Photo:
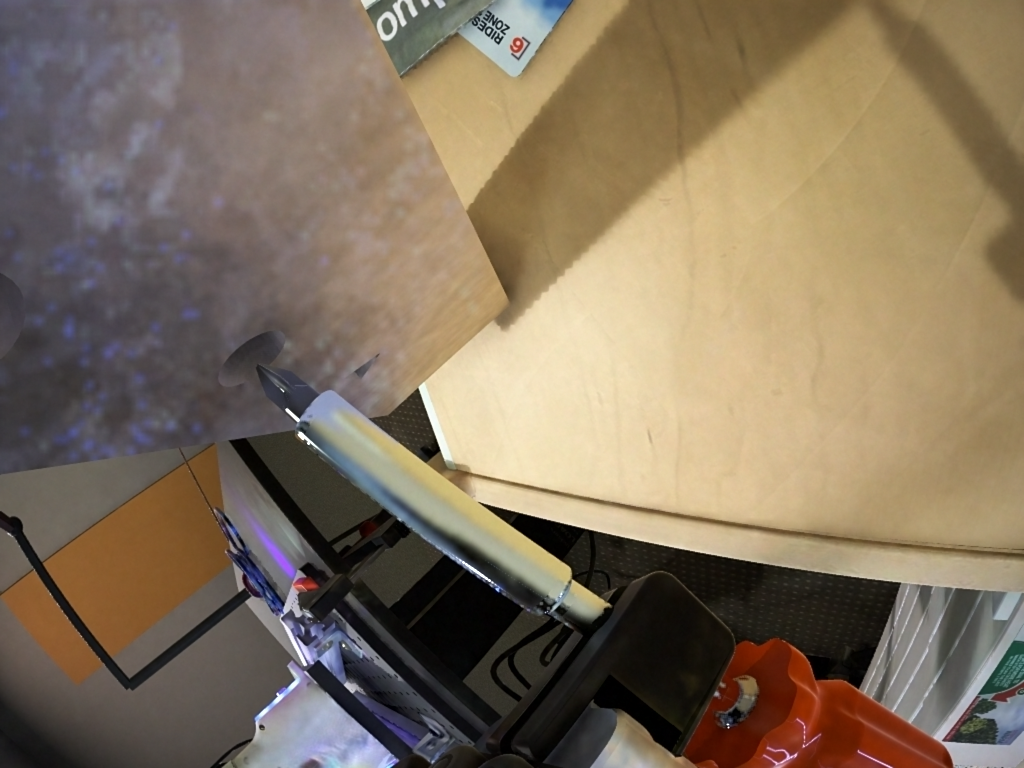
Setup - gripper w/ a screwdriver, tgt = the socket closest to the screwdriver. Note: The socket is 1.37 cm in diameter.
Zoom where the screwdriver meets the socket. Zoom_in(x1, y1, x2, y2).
zoom_in(160, 280, 440, 560)
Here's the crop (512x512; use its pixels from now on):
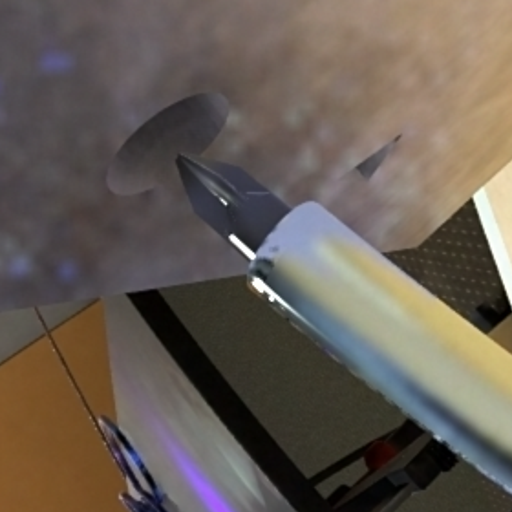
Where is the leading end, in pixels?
(179,156)
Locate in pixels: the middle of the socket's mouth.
(168,145)
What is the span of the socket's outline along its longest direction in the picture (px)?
148
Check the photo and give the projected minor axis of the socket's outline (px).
60
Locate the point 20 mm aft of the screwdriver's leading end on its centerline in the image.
(344,295)
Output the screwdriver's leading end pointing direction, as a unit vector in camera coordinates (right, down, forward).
[-0.80, -0.60, 0.00]
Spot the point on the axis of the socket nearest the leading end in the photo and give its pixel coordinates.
(178,158)
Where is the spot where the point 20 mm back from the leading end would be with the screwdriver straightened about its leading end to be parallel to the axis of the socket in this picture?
(310,331)
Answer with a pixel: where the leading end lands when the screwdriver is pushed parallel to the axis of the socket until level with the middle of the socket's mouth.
(170,142)
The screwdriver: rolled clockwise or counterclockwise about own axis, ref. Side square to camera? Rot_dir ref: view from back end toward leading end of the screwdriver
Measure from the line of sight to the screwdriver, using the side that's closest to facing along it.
Counterclockwise
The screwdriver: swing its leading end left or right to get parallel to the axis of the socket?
Right
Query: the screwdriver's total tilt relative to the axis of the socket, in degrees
12
